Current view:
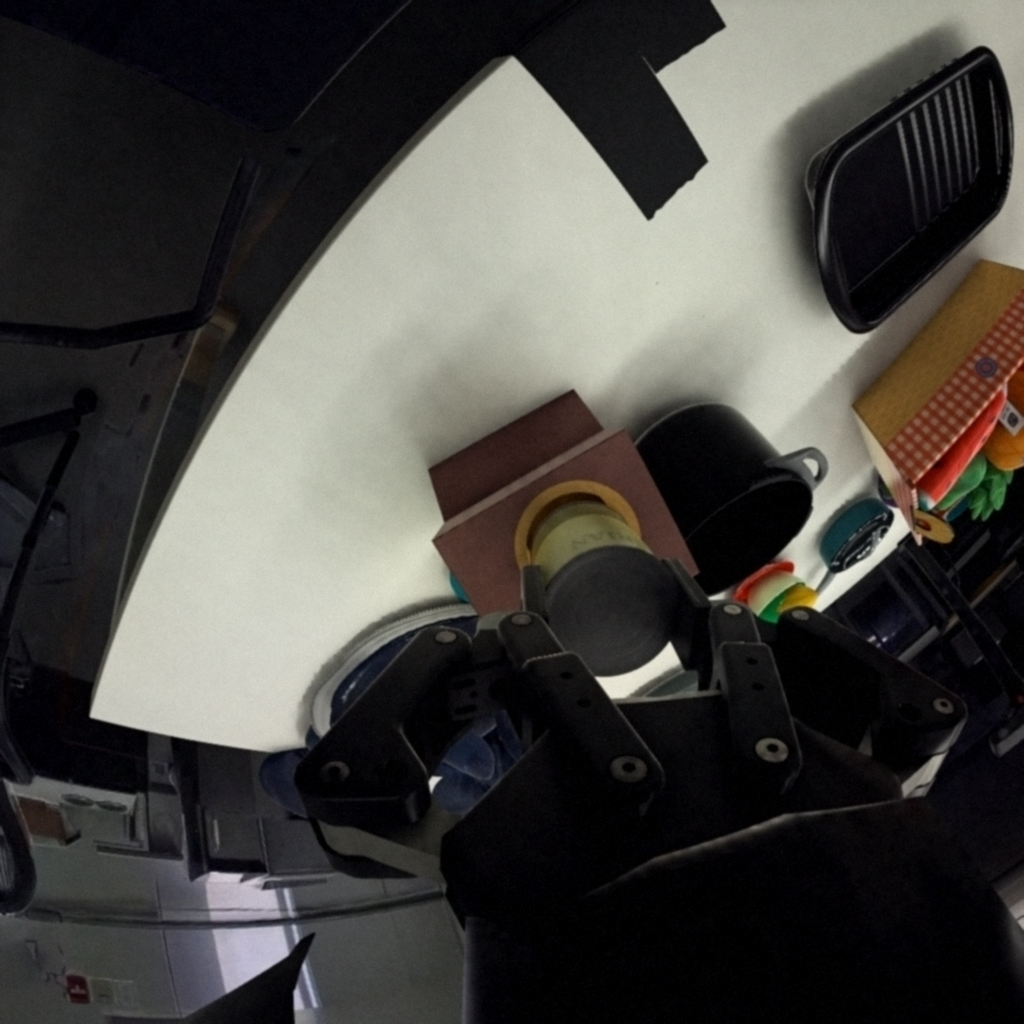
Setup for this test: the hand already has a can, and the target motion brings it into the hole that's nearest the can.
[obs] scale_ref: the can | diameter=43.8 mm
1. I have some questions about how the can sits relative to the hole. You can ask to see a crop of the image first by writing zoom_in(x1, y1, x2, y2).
zoom_in(480, 440, 690, 650)
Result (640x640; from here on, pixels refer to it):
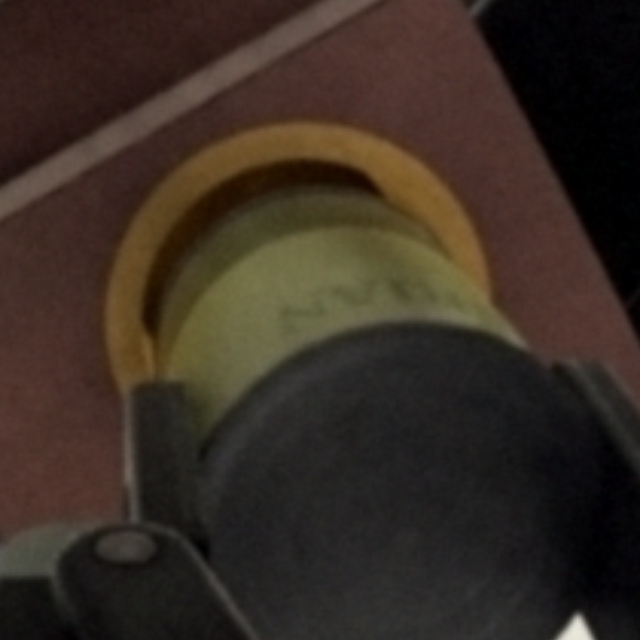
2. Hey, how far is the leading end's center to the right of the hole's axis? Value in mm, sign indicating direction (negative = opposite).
+0.6
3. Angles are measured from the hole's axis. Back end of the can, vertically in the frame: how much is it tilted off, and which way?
5°, down
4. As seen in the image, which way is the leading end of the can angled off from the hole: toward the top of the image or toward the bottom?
top
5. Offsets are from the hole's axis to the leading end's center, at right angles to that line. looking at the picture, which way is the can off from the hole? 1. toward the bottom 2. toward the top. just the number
1
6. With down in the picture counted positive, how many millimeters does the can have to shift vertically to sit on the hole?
-1.7 mm
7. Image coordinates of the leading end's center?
[315, 344]
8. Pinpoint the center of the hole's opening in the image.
[301, 318]
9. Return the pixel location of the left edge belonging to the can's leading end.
[152, 346]
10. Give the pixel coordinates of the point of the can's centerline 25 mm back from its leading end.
[344, 409]
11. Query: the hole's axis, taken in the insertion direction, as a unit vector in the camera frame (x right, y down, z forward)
[-0.01, -0.14, 0.99]
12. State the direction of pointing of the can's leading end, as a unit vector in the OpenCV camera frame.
[-0.01, -0.23, 0.97]
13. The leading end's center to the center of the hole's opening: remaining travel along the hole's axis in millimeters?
Hard to tell from nearly end-on: about 4 to 27 mm. A look from the side would settle it.
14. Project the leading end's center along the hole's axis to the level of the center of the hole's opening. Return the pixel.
[305, 330]
